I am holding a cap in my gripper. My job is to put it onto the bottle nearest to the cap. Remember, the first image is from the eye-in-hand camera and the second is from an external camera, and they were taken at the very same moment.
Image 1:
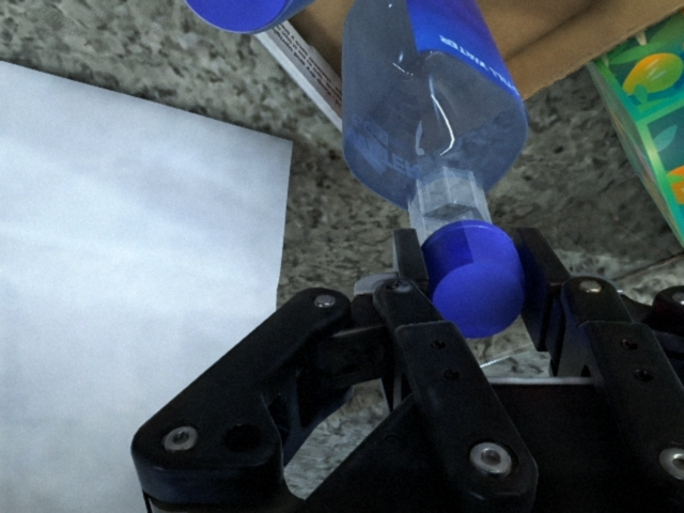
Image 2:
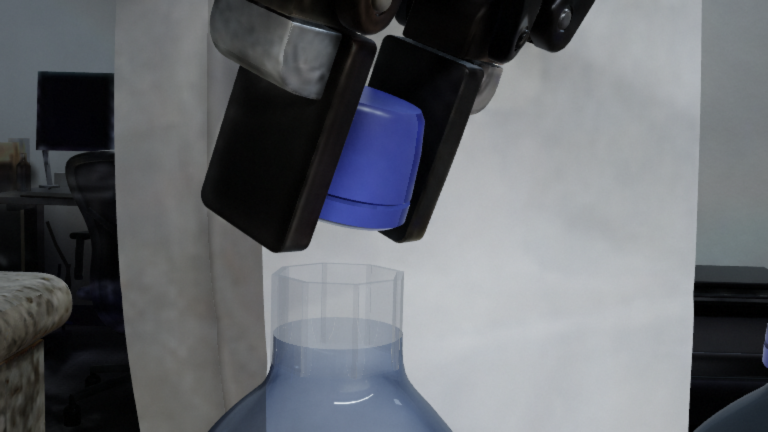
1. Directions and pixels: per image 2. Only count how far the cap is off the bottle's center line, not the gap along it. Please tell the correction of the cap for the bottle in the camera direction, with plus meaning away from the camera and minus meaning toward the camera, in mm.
+1 mm
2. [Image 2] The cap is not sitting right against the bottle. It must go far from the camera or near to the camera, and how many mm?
Far from the camera, by 1 mm.
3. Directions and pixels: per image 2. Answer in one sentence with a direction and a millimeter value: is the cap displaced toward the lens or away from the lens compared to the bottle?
It is displaced 1 mm toward the lens.
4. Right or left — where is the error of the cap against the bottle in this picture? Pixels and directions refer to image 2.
Left
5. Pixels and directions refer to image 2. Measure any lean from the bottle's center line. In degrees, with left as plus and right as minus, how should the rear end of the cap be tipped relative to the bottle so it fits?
+15°
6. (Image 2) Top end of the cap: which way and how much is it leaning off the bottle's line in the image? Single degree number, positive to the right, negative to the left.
15°
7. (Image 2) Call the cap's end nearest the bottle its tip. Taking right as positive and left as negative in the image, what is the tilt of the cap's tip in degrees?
-15°
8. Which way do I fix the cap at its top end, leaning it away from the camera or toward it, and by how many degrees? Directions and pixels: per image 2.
Away from the camera, 11°
